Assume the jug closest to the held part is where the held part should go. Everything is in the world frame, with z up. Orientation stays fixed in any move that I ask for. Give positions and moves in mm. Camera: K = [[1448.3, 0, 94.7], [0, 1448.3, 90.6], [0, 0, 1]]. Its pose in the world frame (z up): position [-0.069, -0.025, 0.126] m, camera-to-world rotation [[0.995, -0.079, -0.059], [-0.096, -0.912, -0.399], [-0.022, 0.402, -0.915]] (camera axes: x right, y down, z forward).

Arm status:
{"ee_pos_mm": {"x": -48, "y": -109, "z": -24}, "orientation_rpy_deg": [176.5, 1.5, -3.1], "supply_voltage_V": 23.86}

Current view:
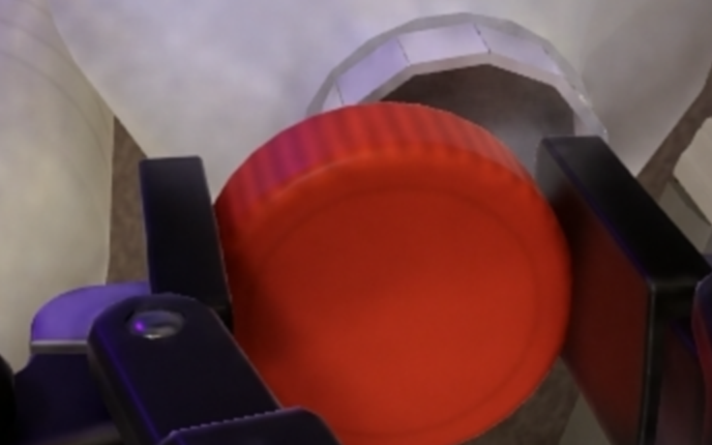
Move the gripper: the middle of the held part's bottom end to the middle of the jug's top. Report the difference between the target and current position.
{"x": 11, "y": 5, "z": -5}
